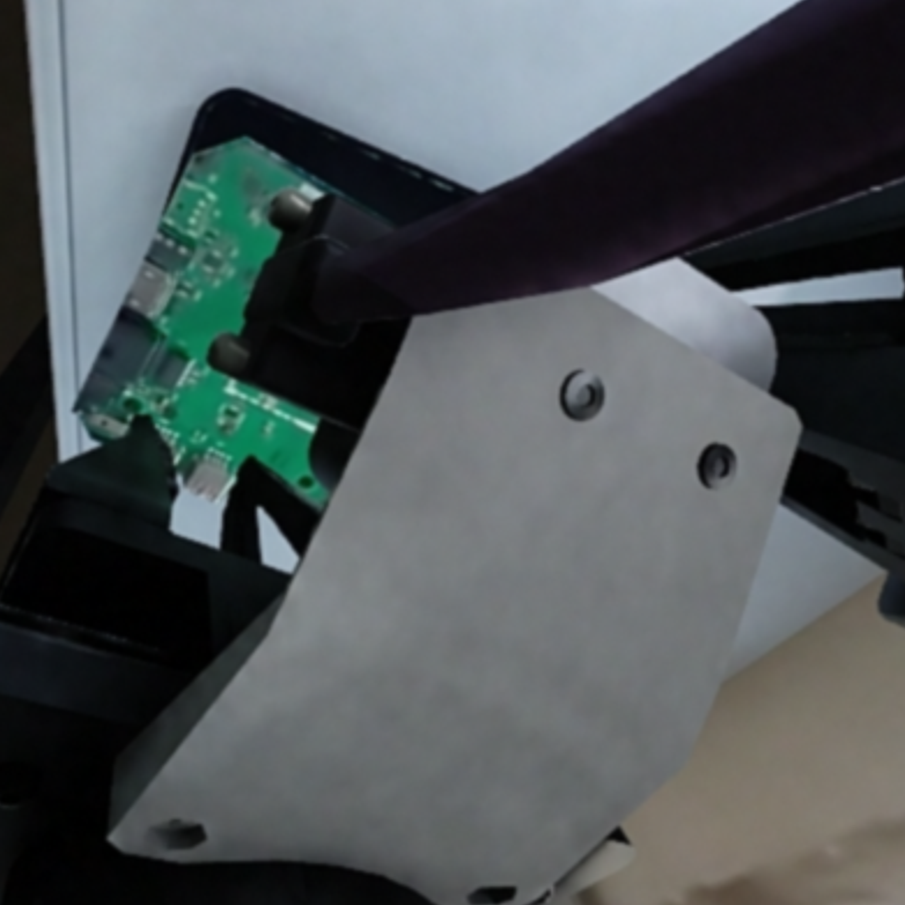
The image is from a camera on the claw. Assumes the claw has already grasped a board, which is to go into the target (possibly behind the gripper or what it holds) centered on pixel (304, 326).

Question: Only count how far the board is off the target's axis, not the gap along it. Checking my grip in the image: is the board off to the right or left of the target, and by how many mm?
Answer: Left, 11 mm
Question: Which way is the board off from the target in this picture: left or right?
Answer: left
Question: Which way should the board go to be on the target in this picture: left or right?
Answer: right
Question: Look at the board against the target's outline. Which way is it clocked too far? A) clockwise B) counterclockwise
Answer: A
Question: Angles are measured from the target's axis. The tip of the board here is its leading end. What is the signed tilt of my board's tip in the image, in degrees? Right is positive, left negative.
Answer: -7°
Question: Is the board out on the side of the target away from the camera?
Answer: Yes
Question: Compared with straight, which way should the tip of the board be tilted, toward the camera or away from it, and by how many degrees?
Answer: Toward the camera, 6°
